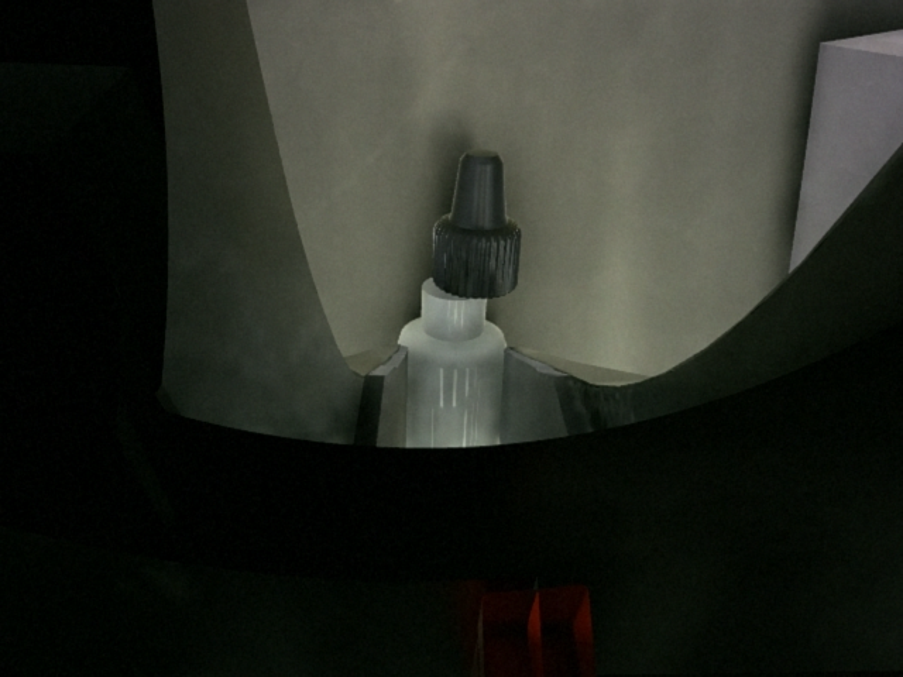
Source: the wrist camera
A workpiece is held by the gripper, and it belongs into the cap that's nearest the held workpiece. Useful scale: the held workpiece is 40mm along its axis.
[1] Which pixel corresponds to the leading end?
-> [454, 287]

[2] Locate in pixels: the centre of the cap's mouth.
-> [474, 282]

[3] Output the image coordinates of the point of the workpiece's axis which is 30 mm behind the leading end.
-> [448, 421]

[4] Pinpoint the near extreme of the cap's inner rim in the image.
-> [474, 297]

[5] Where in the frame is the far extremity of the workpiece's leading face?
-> [455, 274]

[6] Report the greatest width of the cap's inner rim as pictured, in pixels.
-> 69 px

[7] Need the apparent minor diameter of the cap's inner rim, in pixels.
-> 29 px

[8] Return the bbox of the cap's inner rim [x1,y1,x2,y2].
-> [440, 268, 509, 297]

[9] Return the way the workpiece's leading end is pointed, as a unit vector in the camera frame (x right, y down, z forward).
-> [0.04, -0.88, -0.47]

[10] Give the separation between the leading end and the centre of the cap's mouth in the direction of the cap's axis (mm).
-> 0 mm

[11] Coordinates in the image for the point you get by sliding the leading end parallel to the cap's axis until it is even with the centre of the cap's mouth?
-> [454, 285]

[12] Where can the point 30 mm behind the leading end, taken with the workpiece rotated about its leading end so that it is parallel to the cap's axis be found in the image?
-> [448, 418]

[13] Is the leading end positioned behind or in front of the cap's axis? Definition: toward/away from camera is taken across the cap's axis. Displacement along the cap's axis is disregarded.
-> In front

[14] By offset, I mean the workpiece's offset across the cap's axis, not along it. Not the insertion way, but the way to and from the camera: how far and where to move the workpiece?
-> 2 mm farther from the camera

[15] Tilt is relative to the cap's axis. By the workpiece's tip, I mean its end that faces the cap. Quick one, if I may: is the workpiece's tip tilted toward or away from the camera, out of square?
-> Away

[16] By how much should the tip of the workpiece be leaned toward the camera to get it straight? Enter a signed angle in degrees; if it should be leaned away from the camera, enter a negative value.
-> 2°

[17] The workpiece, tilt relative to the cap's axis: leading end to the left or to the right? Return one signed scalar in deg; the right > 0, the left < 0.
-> 0

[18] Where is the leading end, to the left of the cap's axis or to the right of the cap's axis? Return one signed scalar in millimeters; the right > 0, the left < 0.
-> -4

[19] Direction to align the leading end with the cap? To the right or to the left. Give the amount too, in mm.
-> Right, 4 mm
